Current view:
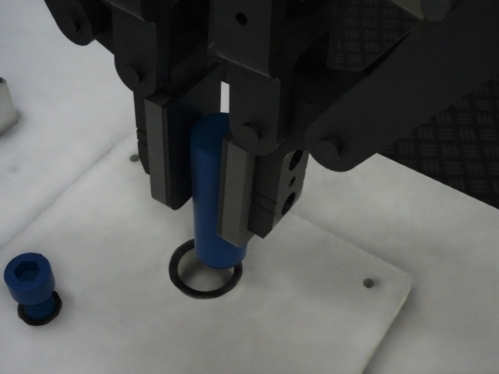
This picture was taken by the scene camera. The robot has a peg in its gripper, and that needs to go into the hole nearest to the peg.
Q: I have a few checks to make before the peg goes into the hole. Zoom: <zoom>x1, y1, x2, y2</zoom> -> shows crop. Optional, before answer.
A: <zoom>90, 100, 330, 340</zoom>
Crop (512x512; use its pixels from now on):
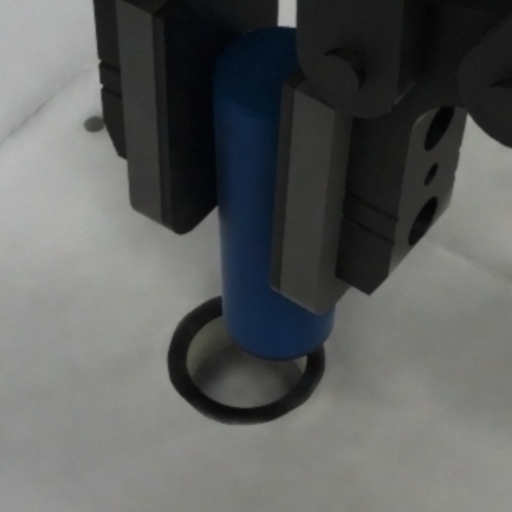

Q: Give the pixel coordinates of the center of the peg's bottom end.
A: (279, 316)

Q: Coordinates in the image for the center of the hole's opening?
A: (246, 356)

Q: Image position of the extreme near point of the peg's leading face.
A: (280, 363)

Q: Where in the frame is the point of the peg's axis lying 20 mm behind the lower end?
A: (279, 227)

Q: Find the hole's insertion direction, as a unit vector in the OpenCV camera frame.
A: [-0.03, 0.65, 0.76]

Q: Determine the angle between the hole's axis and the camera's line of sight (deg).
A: 34°

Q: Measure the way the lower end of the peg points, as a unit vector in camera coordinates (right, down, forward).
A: [-0.03, 0.65, 0.76]

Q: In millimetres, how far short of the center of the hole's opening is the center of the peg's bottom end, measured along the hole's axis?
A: 7 mm

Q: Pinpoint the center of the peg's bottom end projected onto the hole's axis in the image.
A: (245, 327)

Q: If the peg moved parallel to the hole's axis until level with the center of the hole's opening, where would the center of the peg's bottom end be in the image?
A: (279, 345)

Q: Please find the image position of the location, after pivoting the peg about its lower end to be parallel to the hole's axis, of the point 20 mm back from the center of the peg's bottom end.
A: (278, 227)

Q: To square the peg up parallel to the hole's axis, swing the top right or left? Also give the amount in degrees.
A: 0°

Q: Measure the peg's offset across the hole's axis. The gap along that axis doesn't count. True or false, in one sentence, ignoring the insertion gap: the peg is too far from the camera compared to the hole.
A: True, it is too far from the camera.

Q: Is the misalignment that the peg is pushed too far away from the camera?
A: Yes
